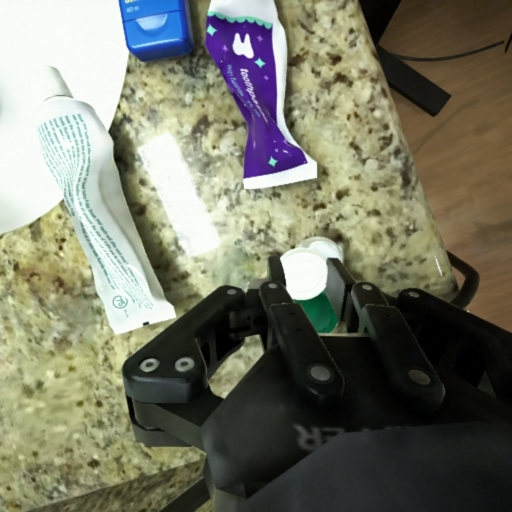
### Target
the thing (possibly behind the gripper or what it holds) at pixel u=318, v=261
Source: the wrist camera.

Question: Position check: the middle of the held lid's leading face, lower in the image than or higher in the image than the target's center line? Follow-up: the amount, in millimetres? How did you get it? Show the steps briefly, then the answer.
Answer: Leading end at (301, 271), target at (318, 261)
Gap along the axis ≈ 10.5 mm
Pushed straight on, it lands at (300, 268)
Its miss has a component of 7.0 px down in the image
Scale that way ≈ 1.5 px/mm
Offset = 7.0 / 1.5 = 4.7 mm
Final answer: 4.7 mm lower
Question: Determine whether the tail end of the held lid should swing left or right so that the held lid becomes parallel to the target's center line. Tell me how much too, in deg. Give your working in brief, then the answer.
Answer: Leading end at (301, 271)
10 mm back along its center line: (303, 278)
If it were straight, that would be at (301, 275)
The difference has a component of 1.8 px right
At about 1.73 px/mm, that's 1.8 / 1.73 = 1.0 mm
Its tail end leans asin(1.0 / 10) = 6° that way, so its leading end points left
Final answer: 6° left
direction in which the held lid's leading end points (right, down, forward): [0.00, -0.36, 0.93]
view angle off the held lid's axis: 26°
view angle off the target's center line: 13°
